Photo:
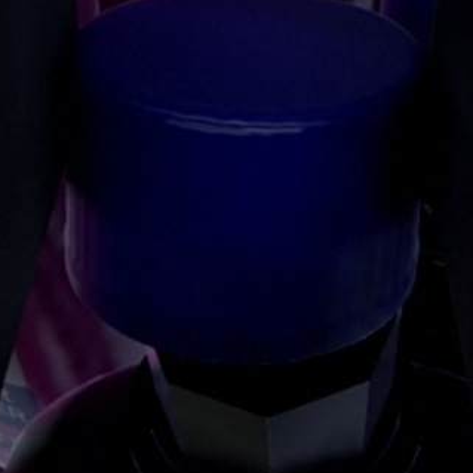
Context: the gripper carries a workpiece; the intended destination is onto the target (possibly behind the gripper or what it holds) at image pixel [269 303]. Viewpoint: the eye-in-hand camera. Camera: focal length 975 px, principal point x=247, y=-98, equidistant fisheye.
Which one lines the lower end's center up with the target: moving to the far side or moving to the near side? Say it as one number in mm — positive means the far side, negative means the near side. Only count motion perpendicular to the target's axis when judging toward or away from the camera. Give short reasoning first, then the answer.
Lower end at x=241, y=254, target at x=269, y=303
Gap along the axis ≈ 7.4 mm
Pushed straight on, it lands at x=245, y=307
Its miss has a component of 3.0 px to the near side
Scale that way ≈ 8.98 px/mm
Offset = 3.0 / 8.98 = 0.3 mm
=> 0.3
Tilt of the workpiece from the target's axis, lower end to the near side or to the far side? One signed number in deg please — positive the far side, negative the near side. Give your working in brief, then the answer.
If it were straight, the workpiece would be seen about 40° from end-on
It's seen about 56° from end-on
Its back end leans 56 - 40 = 16° to the far side, so its lower end points to the near side
=> -16
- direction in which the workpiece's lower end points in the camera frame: [-0.03, 0.97, 0.23]
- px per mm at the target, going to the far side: 9.0
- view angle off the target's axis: 37°
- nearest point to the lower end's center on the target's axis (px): x=267, y=250
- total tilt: 17°
